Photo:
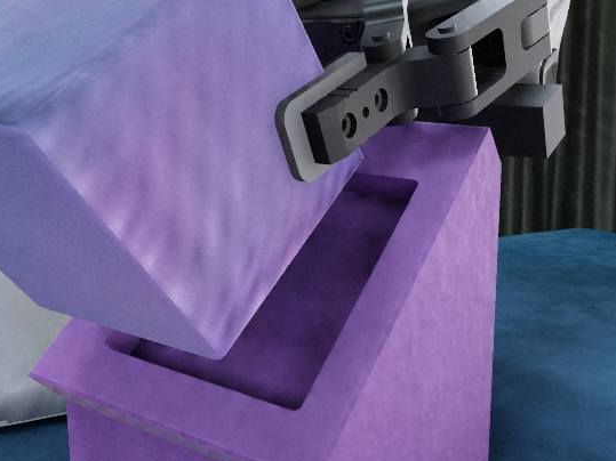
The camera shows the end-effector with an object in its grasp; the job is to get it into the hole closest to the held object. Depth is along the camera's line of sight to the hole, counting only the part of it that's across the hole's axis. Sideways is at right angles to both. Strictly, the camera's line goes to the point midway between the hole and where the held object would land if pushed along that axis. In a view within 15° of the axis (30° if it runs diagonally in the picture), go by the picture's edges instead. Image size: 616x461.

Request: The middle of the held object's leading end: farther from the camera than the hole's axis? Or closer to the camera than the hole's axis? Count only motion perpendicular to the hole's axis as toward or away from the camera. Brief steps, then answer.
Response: Leading end at [207, 233], hole at [262, 262]
Gap along the axis ≈ 13.1 mm
Pushed straight in, it lands at [230, 259]
Its miss has a component of 22.1 px farther from the camera
Scale that way ≈ 2.27 px/mm
Offset = 22.1 / 2.27 = 9.7 mm
Final answer: Farther

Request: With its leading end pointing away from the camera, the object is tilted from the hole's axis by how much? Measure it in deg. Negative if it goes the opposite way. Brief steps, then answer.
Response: Leading end at [207, 233]
50 mm back along its center line: [104, 89]
If it were straight, that would be at [93, 103]
The difference has a component of 6.9 px farther from the camera
At about 2.0 px/mm, that's 6.9 / 2.0 = 3.4 mm
Its back end leans asin(3.4 / 50) = 4° that way, so its leading end points closer to the camera
Final answer: -4

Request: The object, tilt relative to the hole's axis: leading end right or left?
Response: Left

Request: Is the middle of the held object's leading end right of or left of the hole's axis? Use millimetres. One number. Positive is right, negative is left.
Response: -6.2

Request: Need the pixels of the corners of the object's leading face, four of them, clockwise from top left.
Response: [197, 143], [366, 158], [222, 364], [42, 310]

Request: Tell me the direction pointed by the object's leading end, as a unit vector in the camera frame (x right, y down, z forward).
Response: [0.27, 0.69, 0.68]

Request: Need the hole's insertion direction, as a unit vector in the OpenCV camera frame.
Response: [0.29, 0.61, 0.74]
